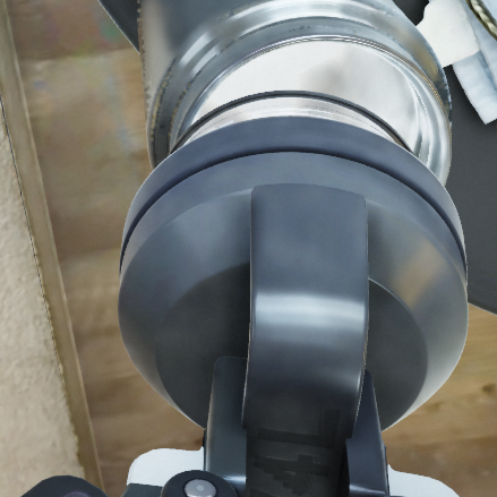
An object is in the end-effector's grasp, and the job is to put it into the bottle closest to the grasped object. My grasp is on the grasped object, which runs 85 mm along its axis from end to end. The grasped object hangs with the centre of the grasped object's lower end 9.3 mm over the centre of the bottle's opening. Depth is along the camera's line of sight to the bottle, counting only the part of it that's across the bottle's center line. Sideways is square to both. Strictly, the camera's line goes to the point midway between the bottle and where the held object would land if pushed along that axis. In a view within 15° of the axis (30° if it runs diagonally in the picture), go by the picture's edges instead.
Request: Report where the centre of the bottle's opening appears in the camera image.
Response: (312, 166)
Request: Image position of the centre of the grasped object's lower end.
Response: (289, 201)
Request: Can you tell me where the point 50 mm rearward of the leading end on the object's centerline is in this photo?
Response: (289, 342)
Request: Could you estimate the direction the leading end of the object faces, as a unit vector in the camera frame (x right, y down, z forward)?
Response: [0.12, -0.51, 0.85]
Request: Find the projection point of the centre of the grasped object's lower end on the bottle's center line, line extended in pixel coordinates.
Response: (320, 183)
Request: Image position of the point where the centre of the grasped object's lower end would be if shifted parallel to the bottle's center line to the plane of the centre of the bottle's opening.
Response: (283, 184)
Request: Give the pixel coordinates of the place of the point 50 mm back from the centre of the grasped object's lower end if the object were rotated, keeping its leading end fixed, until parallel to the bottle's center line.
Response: (331, 321)
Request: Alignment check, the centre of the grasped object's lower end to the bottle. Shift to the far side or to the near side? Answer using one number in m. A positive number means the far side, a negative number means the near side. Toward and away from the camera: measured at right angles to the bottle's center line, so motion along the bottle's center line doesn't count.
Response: -0.002
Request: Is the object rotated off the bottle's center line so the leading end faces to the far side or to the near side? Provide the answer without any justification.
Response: near side
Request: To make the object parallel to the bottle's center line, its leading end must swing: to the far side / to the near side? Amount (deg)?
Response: far side, 3°
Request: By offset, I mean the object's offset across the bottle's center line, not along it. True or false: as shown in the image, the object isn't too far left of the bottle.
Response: False
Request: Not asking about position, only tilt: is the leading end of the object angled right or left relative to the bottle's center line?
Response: right
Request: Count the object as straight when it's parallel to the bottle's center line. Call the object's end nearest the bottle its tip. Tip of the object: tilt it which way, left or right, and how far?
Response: 12° to the left
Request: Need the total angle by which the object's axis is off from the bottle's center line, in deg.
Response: 12°
